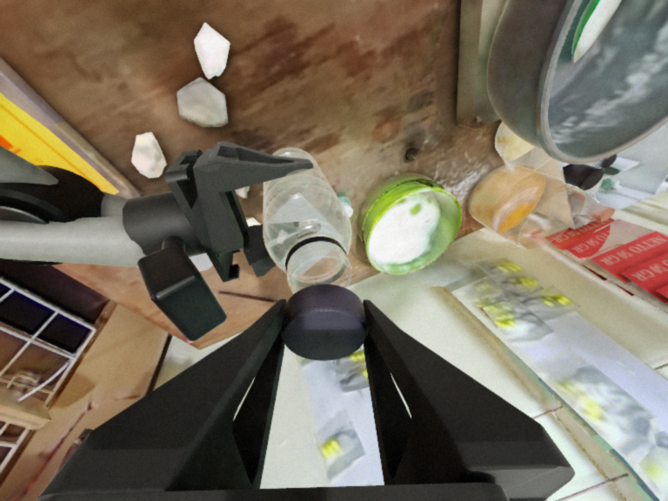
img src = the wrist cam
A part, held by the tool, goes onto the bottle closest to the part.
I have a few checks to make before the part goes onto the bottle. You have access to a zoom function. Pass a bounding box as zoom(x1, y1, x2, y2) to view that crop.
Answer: zoom(240, 220, 400, 380)
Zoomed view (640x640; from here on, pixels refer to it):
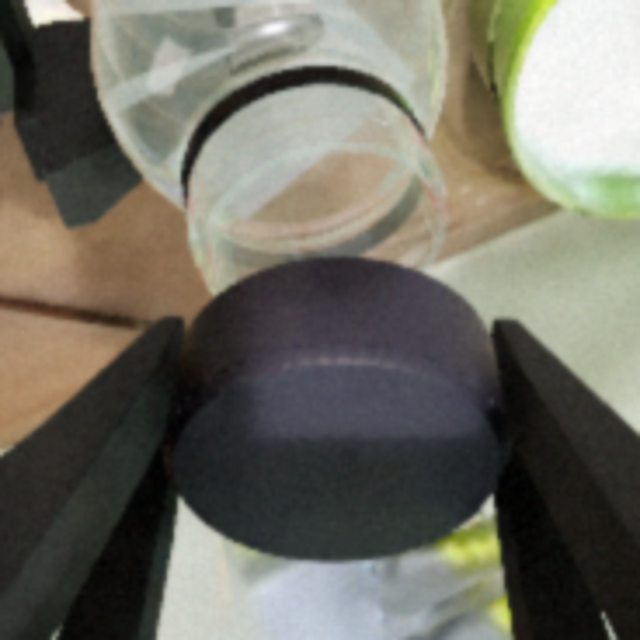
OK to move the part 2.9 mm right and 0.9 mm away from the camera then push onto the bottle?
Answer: No. Swing the part's rear end 11° right and 5° away from the camera, pivoting on its leading end. Then make that move, and guide it straight on.
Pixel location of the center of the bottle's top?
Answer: [326, 242]
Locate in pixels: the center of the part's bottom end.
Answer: [338, 372]
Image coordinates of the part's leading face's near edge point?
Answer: [309, 257]
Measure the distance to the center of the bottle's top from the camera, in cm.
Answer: 13.0 cm
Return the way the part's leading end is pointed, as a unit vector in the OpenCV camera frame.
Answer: [-0.03, -0.57, 0.82]
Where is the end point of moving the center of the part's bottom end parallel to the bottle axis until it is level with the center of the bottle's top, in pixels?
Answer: [306, 244]
